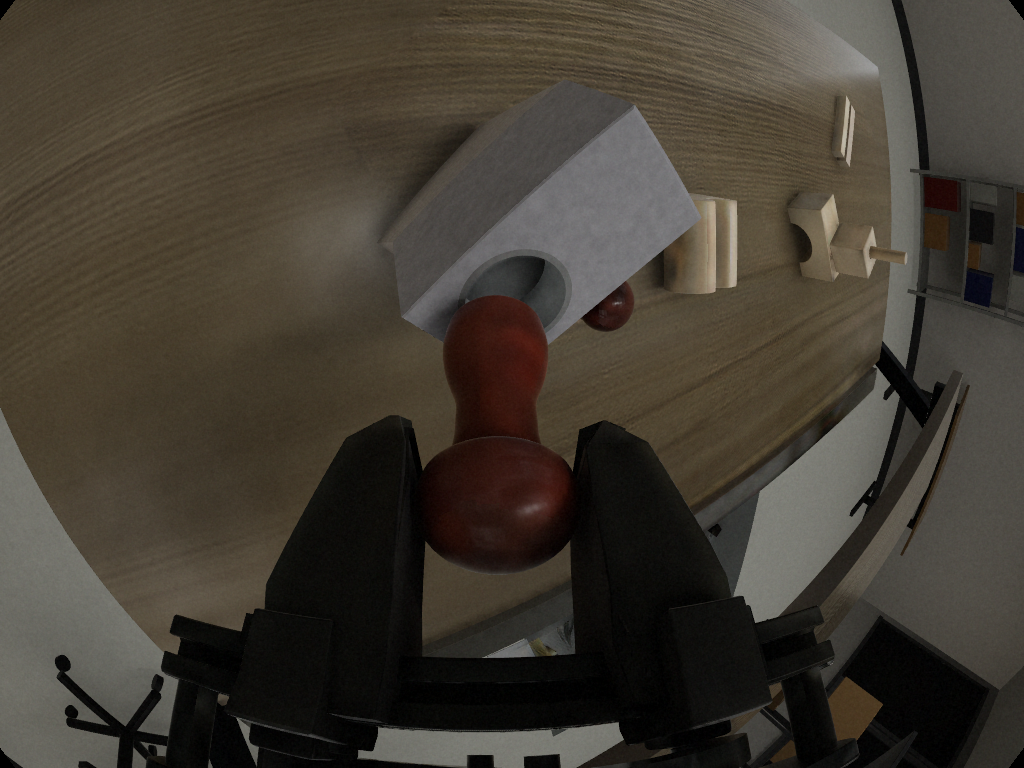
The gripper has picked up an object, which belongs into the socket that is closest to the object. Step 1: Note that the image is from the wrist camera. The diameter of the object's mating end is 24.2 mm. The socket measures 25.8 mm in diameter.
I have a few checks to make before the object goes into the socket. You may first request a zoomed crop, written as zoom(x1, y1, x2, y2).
zoom(210, 150, 680, 620)
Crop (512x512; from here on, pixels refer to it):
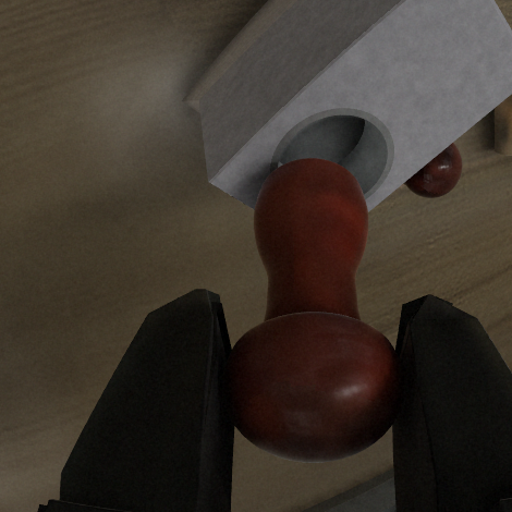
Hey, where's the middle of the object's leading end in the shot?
x=310, y=200
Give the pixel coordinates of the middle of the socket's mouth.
x=334, y=165
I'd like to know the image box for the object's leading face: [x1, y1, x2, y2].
[258, 156, 363, 239]
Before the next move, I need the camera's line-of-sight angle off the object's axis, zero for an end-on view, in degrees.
37
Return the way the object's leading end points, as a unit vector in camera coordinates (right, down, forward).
[-0.03, -0.69, 0.72]
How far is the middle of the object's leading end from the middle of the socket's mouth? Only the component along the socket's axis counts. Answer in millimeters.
4.7 mm
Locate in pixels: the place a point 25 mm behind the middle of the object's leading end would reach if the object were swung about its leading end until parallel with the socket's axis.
x=343, y=284
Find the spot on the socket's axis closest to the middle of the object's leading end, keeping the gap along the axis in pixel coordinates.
x=339, y=177
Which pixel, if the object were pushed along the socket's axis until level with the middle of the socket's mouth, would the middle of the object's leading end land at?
x=306, y=187
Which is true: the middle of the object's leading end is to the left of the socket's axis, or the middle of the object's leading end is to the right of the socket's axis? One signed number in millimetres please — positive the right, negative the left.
-7.9
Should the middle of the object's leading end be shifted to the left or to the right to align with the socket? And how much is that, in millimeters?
7.9 mm right
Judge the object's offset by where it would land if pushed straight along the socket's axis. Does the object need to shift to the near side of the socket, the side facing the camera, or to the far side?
near
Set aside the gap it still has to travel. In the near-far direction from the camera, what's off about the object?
It's too far from the camera.
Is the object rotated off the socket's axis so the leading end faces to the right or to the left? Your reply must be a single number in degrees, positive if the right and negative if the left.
12
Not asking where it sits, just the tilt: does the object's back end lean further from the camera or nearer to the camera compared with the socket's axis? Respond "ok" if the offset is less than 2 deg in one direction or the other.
nearer
